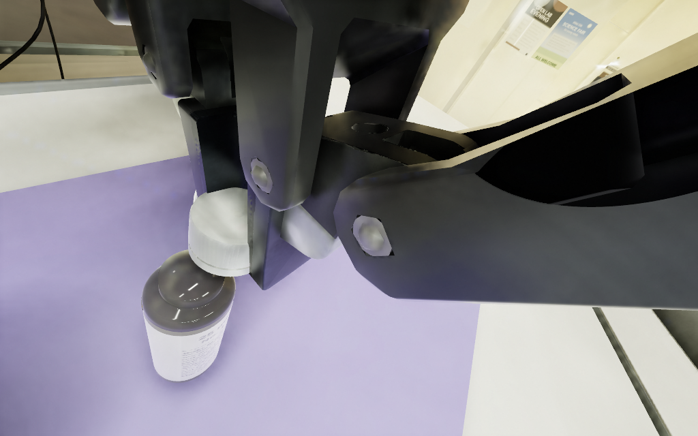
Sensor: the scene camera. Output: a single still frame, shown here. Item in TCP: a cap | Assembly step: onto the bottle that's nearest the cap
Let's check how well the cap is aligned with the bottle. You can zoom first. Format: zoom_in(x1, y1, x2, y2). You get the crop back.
zoom_in(130, 160, 330, 360)
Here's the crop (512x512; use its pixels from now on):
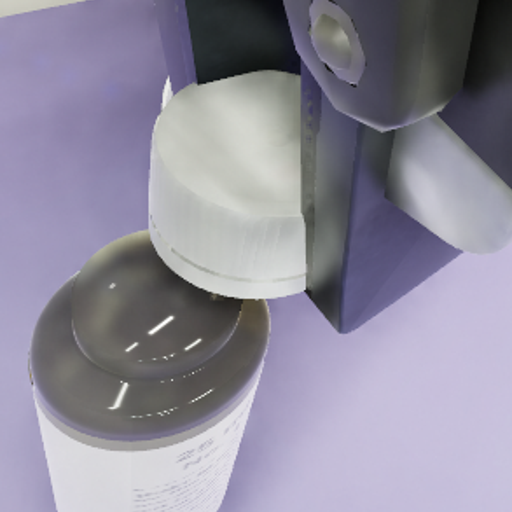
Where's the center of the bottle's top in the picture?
[163, 287]
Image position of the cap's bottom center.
[261, 218]
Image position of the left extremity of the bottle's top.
[72, 285]
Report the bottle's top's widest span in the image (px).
175
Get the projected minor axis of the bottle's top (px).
126
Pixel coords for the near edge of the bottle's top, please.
[149, 358]
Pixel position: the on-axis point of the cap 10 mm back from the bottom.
[272, 158]
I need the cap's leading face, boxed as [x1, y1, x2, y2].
[149, 149, 359, 301]
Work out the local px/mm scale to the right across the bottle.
10.7
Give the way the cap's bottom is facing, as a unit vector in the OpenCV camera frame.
[-0.40, 0.69, 0.60]
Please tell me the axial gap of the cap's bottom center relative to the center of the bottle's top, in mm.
6.9
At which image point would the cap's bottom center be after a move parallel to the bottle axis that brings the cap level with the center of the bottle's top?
[254, 252]
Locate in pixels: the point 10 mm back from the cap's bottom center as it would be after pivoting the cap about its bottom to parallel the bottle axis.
[274, 160]
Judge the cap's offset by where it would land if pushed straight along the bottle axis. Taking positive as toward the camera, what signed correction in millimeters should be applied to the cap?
+5.2 mm
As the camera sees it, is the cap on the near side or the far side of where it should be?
the far side
